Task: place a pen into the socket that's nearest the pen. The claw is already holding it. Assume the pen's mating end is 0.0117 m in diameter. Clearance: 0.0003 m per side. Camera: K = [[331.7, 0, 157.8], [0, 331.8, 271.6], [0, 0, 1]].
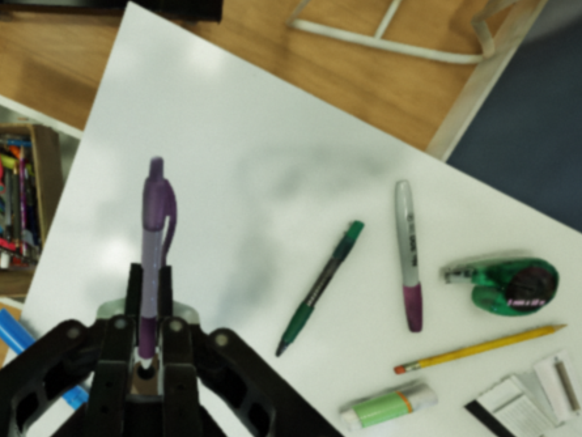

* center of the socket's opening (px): (146, 371)
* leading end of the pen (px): (145, 366)
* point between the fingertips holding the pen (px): (150, 279)
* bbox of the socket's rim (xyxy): [137, 364, 154, 379]
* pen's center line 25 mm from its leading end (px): (147, 342)
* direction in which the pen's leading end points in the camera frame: [-0.06, 0.77, 0.64]
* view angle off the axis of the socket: 32 degrees
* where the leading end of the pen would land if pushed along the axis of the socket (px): (145, 378)
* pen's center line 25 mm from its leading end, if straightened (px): (146, 344)

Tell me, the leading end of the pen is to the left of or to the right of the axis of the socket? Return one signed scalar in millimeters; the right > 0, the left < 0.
0

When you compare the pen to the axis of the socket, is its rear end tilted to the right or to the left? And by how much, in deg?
0 degrees

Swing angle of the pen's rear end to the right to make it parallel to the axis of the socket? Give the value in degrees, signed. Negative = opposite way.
0

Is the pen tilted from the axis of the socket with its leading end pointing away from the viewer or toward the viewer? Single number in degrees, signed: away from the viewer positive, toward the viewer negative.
-2

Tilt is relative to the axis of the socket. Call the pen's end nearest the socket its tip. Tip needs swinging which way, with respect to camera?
Away from the camera.

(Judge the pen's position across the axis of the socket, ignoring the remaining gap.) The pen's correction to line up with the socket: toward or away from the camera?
Away

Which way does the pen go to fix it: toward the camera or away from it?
Away from the camera, 5 mm.
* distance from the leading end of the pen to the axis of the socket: 5 mm
